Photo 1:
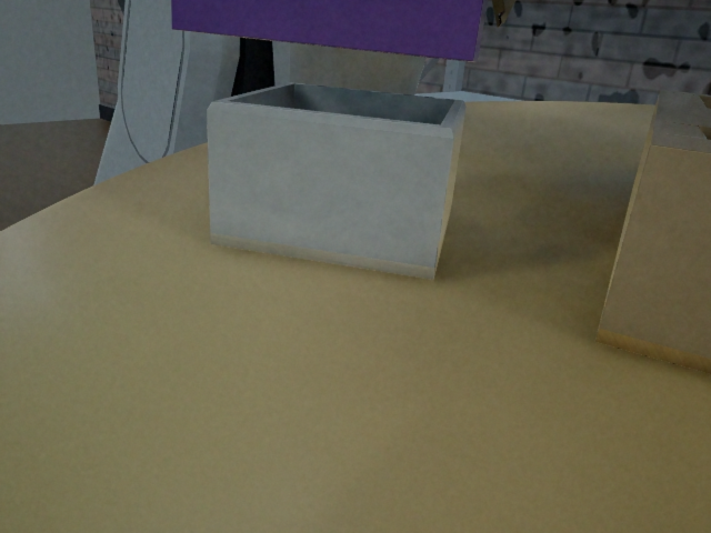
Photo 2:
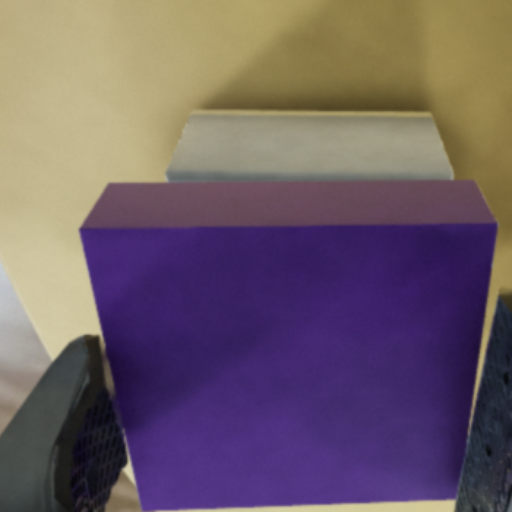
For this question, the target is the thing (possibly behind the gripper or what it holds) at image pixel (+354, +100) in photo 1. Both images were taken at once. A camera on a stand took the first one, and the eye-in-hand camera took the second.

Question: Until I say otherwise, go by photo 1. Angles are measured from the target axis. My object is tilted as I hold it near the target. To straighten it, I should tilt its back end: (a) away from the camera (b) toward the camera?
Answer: b
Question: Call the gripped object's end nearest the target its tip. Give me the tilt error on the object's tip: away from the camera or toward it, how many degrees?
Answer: Toward the camera, 2.6°
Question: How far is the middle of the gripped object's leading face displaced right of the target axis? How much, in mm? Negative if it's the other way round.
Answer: -2.2
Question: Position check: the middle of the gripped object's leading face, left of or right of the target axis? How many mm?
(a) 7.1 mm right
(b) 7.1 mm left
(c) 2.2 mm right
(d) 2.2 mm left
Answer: d
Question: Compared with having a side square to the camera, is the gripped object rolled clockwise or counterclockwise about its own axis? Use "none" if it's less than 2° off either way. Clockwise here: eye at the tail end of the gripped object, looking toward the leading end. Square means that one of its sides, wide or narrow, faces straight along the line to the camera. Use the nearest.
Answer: clockwise
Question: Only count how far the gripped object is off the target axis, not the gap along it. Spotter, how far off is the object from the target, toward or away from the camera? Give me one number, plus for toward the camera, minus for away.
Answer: -1.4 mm
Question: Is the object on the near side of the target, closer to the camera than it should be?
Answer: No
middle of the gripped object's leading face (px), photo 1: x=349, y=48
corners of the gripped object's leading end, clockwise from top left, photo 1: x=170, y=29, x=473, y=61, x=477, y=62, x=273, y=40
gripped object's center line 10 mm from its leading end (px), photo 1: x=353, y=7
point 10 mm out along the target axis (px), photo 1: x=357, y=61
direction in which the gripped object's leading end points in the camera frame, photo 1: [-0.10, 0.93, 0.35]
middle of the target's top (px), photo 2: x=312, y=294
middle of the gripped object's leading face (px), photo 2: x=299, y=328
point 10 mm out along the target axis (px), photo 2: x=311, y=322
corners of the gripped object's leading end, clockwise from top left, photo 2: x=107, y=182, x=475, y=178, x=444, y=439, x=158, y=448
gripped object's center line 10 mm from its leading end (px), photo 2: x=298, y=359
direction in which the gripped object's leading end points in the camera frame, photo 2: [-0.06, -0.51, 0.86]
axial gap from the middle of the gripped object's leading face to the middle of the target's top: 12.9 mm
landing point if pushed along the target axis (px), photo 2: x=301, y=291
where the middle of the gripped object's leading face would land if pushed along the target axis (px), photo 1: x=346, y=99
